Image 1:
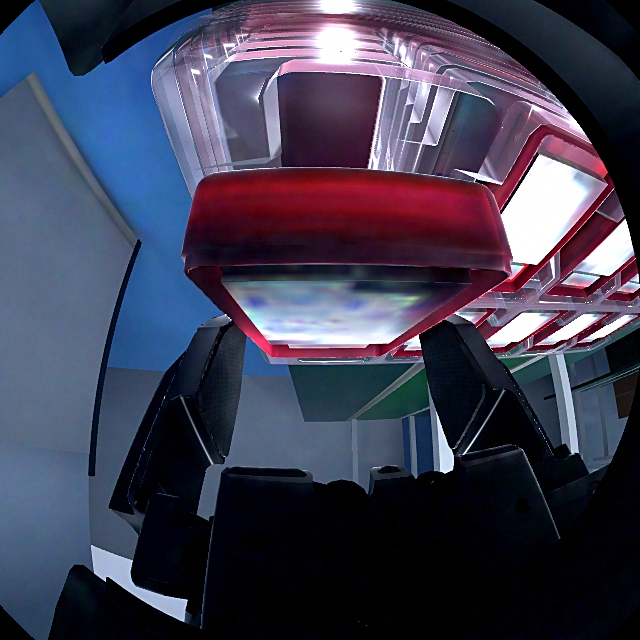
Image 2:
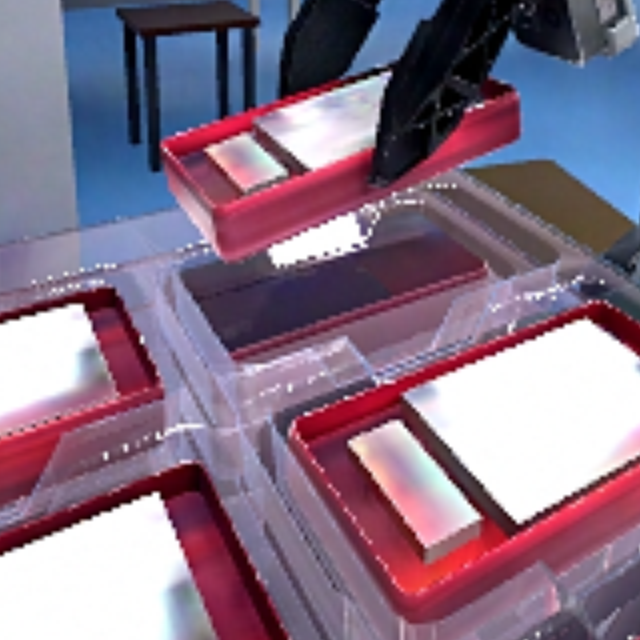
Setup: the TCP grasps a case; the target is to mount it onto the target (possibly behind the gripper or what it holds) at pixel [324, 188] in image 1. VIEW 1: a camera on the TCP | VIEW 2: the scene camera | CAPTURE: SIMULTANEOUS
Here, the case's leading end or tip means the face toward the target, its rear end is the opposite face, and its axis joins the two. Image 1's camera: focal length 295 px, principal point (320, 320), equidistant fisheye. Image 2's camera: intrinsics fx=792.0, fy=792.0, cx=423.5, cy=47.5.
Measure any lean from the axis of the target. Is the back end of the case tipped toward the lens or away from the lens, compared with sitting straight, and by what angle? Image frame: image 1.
Away from the lens, 10°
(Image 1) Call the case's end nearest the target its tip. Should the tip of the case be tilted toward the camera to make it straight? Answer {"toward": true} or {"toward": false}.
{"toward": false}
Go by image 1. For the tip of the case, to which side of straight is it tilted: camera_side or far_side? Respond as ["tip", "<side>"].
["tip", "camera_side"]
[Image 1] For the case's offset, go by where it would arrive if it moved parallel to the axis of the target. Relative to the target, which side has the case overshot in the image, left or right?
Right
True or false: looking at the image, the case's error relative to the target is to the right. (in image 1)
True
